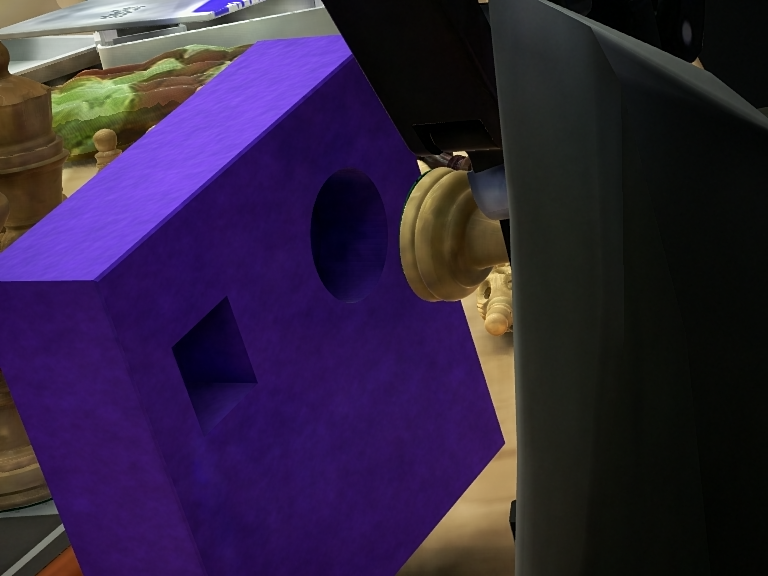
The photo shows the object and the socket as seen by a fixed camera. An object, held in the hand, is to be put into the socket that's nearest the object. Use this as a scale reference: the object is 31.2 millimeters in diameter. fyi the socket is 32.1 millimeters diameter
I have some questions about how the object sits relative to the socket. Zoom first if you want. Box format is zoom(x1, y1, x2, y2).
zoom(250, 90, 540, 380)
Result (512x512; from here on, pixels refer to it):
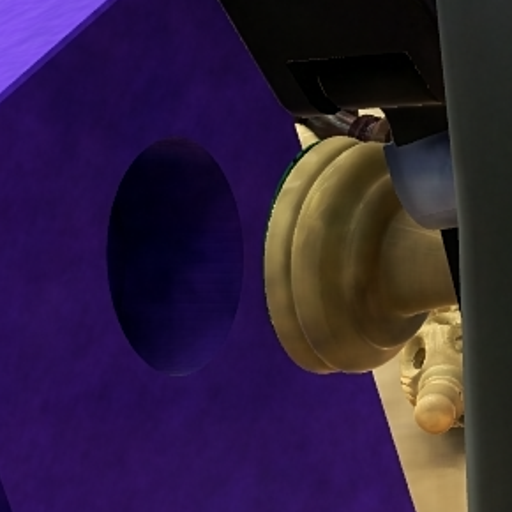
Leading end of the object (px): (322, 253)
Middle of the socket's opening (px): (176, 255)
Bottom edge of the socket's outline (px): (179, 376)
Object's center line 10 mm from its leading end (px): (388, 259)
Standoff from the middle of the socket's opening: 23.2 mm
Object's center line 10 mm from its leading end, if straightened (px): (387, 252)
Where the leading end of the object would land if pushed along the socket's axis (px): (176, 257)
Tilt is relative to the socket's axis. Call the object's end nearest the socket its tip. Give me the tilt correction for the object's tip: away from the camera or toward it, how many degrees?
Away from the camera, 2°
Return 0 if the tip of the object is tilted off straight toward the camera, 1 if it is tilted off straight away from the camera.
0
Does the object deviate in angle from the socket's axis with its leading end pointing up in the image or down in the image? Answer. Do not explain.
Up
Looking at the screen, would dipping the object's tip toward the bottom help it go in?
Yes
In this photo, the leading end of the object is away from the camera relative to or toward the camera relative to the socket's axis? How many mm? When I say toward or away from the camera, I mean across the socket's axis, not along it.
0.0 mm
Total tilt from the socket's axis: 5 degrees
